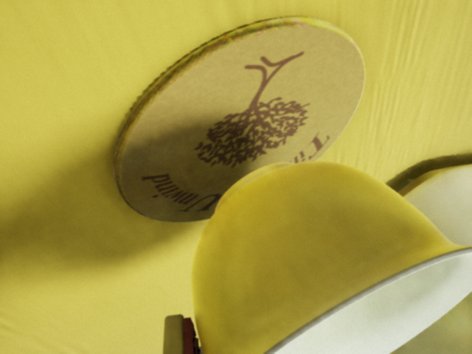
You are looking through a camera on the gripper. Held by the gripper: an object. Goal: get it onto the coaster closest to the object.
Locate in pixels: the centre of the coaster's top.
(248, 139)
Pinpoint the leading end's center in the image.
(260, 196)
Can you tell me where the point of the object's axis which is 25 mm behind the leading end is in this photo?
(298, 258)
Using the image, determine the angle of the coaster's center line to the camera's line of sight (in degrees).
58
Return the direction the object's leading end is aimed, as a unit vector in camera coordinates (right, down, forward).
[-0.44, -0.74, 0.51]
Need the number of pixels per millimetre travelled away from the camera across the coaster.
1.5
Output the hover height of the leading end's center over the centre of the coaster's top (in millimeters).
24.4
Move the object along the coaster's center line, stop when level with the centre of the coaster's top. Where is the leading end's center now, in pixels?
(227, 143)
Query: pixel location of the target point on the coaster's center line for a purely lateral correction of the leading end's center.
(281, 191)
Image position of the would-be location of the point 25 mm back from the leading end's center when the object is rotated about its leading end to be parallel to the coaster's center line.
(298, 259)
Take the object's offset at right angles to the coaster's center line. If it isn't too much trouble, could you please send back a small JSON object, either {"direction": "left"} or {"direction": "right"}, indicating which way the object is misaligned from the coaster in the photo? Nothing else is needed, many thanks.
{"direction": "left"}
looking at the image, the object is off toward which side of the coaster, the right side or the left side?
the left side
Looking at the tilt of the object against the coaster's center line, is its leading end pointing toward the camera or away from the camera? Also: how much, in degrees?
1° away
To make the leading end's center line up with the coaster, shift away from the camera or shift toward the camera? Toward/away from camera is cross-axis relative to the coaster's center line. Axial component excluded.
Away
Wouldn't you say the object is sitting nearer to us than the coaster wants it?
Yes
